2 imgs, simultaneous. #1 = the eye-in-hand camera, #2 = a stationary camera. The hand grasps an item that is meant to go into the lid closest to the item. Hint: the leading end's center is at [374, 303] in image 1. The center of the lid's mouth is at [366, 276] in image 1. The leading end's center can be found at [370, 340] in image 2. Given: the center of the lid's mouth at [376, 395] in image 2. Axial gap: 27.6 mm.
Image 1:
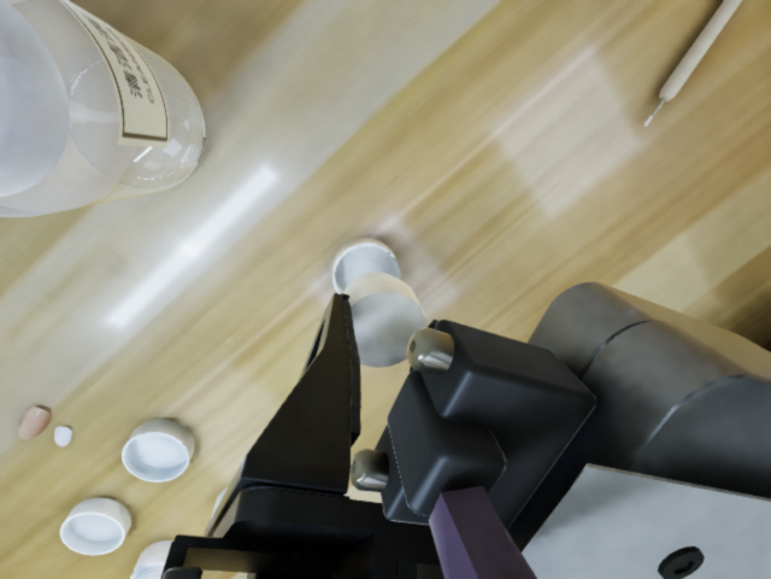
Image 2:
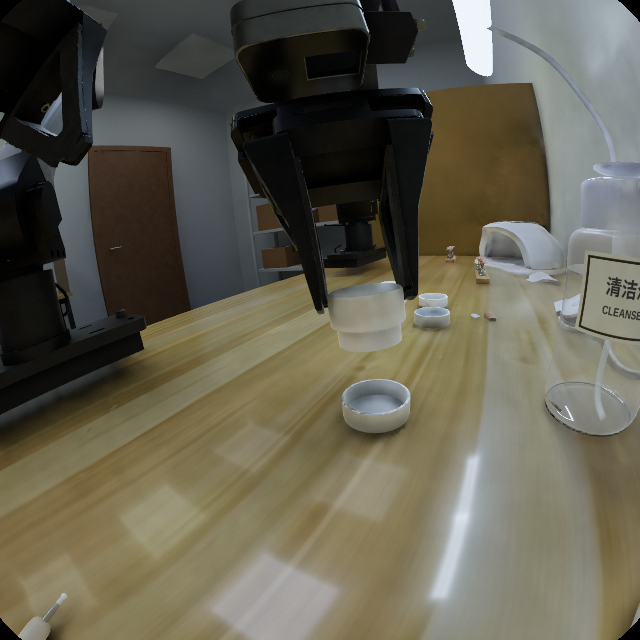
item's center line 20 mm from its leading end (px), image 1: [381, 326]
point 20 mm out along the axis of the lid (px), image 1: [371, 291]
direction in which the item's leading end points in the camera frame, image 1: [-0.17, -0.42, 0.89]
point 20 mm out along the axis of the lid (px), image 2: [374, 357]
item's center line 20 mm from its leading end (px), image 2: [365, 297]
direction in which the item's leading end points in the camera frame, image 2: [0.15, 0.96, 0.22]
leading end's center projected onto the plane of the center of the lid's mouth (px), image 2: [372, 392]
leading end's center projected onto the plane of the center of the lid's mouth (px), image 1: [367, 281]
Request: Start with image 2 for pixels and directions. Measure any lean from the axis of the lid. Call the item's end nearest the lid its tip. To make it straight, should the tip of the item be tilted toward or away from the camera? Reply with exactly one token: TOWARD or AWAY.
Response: AWAY
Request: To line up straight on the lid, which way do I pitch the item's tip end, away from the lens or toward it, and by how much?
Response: Away from the lens, 3.3°
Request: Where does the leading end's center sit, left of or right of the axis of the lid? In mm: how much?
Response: left, 1.7 mm
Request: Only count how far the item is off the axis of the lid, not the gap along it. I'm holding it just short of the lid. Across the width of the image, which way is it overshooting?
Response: To the left.
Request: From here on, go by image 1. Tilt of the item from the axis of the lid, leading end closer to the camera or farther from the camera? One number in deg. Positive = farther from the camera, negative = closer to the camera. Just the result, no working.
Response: -4.7
